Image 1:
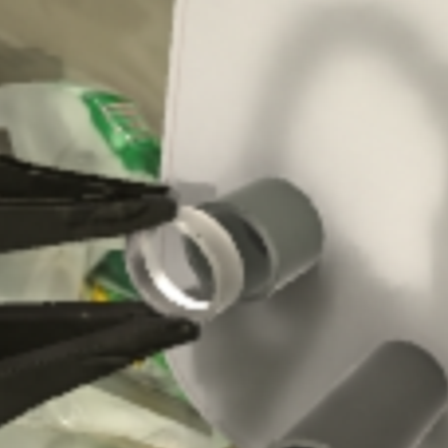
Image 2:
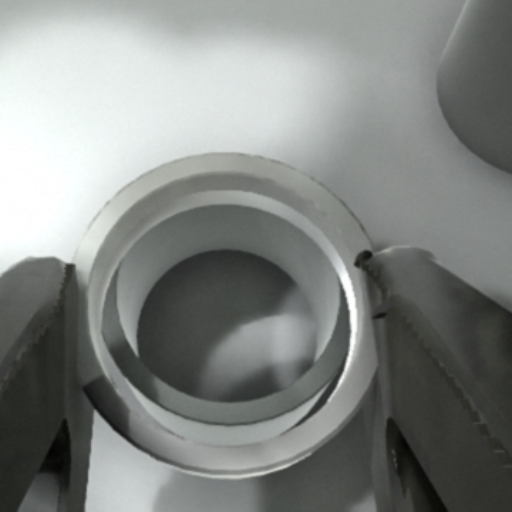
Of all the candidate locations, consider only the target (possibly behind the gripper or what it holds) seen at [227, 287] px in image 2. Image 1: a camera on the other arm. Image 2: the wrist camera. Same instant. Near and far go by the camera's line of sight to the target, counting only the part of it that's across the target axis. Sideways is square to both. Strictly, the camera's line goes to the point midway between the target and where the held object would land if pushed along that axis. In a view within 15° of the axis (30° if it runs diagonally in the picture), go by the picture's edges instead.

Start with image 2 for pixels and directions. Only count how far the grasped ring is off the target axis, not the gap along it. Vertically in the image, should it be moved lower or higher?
Higher
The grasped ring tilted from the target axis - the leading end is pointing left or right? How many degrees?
right, 1°
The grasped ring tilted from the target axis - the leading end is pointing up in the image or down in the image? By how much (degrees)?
up, 1°
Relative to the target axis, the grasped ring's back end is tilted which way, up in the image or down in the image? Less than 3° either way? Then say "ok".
ok
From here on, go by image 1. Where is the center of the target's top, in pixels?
[229, 253]
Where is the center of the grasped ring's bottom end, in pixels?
[195, 259]
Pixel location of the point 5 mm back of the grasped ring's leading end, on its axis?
[180, 266]
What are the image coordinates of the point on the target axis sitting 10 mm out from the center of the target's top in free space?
[203, 268]
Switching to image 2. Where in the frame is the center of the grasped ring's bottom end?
[224, 321]
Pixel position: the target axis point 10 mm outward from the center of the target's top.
[227, 256]
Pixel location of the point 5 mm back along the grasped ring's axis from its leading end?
[224, 309]
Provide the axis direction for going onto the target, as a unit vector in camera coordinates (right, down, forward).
[0.06, 0.39, 0.92]
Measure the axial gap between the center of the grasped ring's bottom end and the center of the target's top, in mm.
6.2 mm
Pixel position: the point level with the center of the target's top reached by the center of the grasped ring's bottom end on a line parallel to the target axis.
[224, 336]
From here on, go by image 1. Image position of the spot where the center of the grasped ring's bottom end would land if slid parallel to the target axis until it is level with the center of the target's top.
[211, 250]
